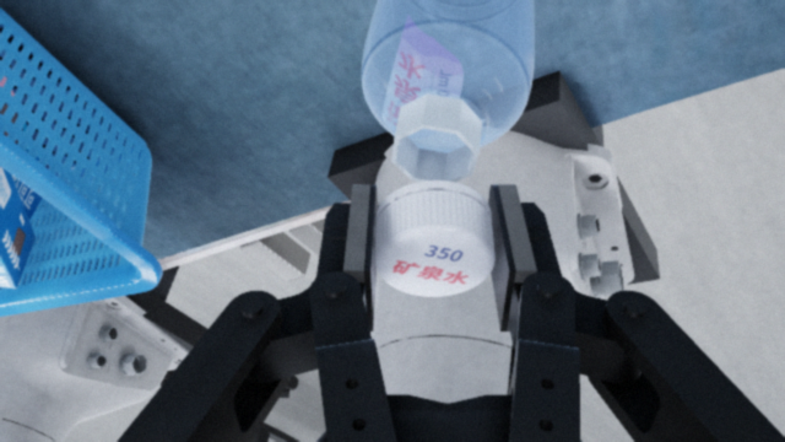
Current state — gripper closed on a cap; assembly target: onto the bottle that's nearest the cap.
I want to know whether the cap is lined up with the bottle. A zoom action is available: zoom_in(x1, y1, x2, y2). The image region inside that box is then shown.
zoom_in(380, 70, 630, 320)
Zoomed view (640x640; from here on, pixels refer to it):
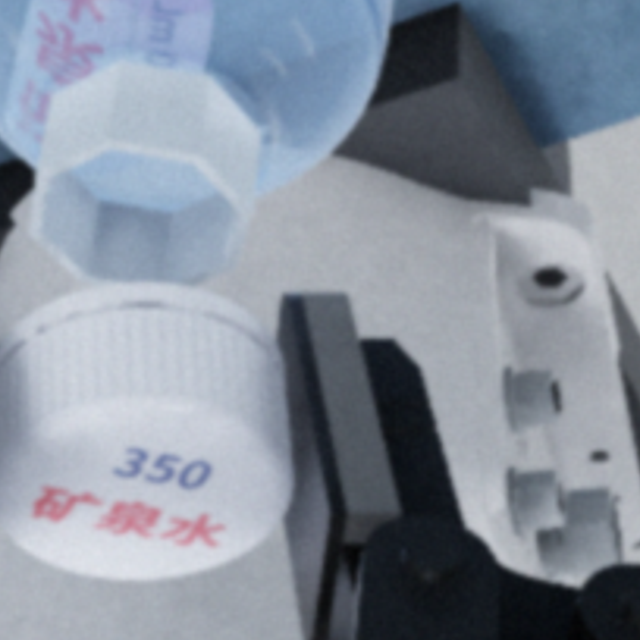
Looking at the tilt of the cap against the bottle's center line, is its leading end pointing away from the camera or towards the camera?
Away
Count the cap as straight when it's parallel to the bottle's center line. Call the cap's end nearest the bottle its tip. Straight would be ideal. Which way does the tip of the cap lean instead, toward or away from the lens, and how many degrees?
Away from the lens, 3°
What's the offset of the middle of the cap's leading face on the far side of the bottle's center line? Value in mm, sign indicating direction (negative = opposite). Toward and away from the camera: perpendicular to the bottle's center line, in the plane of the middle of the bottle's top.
1.8
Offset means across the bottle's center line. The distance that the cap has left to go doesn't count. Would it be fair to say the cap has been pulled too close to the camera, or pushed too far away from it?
pushed
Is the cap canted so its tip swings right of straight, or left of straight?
Left
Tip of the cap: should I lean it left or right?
Right.
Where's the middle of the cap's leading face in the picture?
[135, 379]
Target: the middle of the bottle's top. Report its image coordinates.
[138, 222]
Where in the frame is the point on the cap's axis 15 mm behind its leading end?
[140, 488]
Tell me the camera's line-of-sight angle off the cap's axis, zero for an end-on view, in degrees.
51 degrees
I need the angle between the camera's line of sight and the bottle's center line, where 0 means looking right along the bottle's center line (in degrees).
48 degrees
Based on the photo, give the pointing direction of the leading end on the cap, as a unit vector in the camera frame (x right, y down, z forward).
[0.00, -0.78, 0.63]
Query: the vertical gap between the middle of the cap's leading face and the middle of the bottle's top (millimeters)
21.7 mm
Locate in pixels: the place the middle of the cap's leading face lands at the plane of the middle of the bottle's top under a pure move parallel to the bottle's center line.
[155, 235]
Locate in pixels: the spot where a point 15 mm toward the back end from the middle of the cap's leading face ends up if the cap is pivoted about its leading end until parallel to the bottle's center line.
[120, 491]
